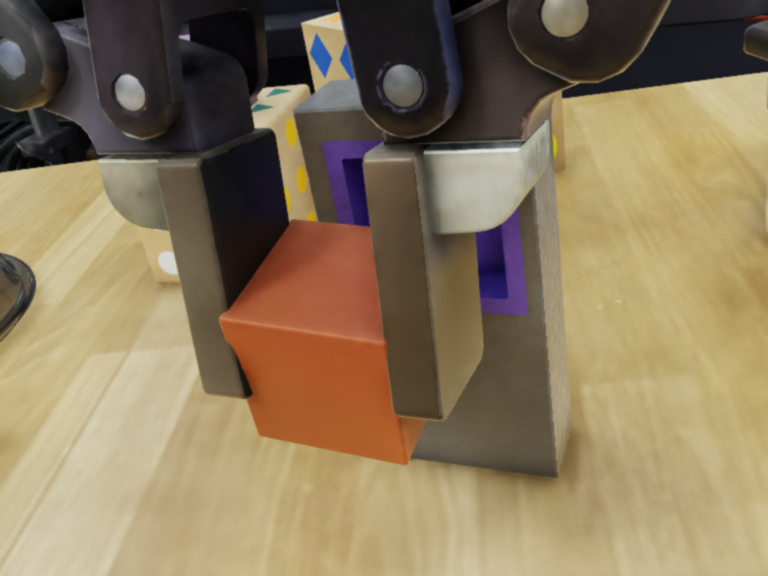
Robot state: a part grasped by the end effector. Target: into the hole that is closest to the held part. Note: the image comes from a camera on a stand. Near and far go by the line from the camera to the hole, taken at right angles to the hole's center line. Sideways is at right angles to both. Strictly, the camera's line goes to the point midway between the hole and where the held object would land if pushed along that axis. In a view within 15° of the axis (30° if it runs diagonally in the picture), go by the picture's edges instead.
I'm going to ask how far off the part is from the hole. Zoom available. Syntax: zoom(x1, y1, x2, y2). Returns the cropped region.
zoom(240, 0, 670, 430)
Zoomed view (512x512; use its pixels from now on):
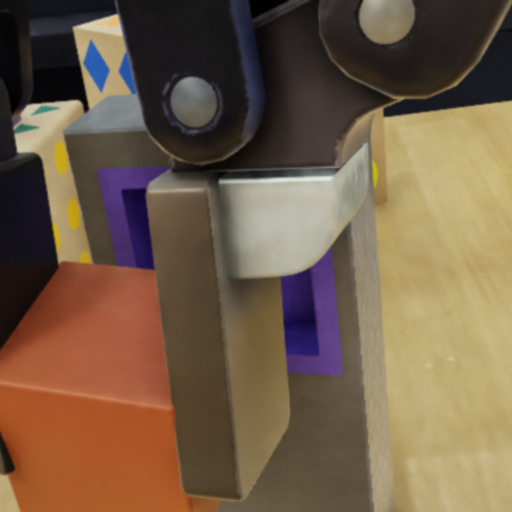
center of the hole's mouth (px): x=221, y=273
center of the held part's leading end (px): x=159, y=341
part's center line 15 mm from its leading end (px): x=120, y=414
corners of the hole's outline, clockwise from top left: x=120, y=188, x=301, y=184, x=319, y=356, x=153, y=348
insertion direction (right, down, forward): [0.35, -0.51, 0.78]
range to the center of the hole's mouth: 15.6 cm
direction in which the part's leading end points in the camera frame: [0.33, -0.63, 0.70]
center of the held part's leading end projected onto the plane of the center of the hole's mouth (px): x=218, y=259
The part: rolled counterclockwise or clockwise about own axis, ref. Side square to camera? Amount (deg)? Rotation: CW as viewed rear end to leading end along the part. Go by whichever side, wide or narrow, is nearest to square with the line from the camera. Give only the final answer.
counterclockwise, 29°
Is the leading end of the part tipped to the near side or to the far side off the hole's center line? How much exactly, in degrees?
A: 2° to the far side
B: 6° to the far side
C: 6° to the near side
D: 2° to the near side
C
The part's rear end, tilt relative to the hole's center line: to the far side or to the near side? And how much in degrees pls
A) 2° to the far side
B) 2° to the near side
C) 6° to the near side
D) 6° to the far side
D
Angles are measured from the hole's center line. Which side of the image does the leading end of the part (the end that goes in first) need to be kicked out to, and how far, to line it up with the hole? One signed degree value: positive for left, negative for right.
-5°
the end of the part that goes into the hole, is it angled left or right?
left
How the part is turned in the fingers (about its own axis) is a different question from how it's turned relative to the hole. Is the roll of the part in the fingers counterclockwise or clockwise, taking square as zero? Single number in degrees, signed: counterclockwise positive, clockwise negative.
-5
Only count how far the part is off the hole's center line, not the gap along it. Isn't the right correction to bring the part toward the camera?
No
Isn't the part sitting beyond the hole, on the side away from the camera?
No
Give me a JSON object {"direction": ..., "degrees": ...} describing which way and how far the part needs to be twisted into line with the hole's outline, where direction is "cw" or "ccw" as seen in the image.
{"direction": "ccw", "degrees": 5}
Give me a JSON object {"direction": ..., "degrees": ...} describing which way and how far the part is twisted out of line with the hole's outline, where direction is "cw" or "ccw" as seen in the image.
{"direction": "cw", "degrees": 5}
